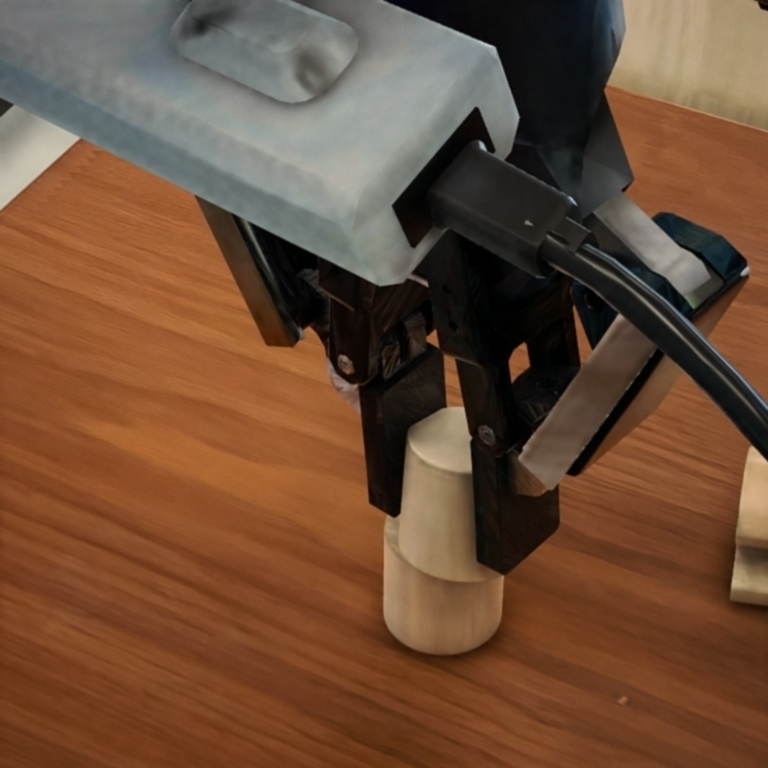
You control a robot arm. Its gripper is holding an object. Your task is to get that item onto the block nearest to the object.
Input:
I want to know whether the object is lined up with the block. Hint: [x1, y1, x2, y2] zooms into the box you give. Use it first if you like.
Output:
[370, 400, 660, 690]
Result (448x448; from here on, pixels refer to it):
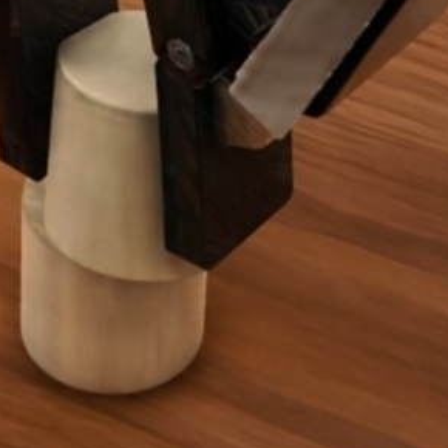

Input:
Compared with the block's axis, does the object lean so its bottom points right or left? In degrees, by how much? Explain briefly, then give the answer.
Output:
Bottom at x=139, y=228
30 mm back along its center line: x=155, y=59
If it were straight, that would be at x=142, y=80
The difference has a component of 11.8 px right
At about 6.9 px/mm, that's 11.8 / 6.9 = 1.7 mm
Its back end leans asin(1.7 / 30) = 3° that way, so its bottom points left
Answer: Left, 3°

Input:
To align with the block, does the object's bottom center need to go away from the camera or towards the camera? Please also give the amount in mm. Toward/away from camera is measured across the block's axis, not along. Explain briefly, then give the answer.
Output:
Bottom at x=139, y=228, block at x=116, y=194
Gap along the axis ≈ 2.9 mm
Pushed straight on, it lands at x=139, y=241
Its miss has a component of 46.3 px towards the camera
Scale that way ≈ 4.65 px/mm
Offset = 46.3 / 4.65 = 10.0 mm
Answer: Away, 10.0 mm

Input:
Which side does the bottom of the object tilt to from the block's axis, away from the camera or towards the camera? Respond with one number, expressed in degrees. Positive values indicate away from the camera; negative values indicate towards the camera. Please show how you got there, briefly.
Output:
If it were straight, the object would be seen about 45° from end-on
It's seen about 55° from end-on
Its back end leans 55 - 45 = 10° away from the camera, so its bottom points towards the camera
Answer: -10

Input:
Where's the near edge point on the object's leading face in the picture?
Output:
x=139, y=284

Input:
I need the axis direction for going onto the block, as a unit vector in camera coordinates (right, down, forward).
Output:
[0.01, 0.76, 0.66]

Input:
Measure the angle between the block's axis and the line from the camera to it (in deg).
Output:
46°

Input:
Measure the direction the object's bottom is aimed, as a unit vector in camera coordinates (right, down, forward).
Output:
[-0.06, 0.86, 0.51]

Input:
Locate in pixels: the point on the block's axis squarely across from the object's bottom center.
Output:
x=116, y=181
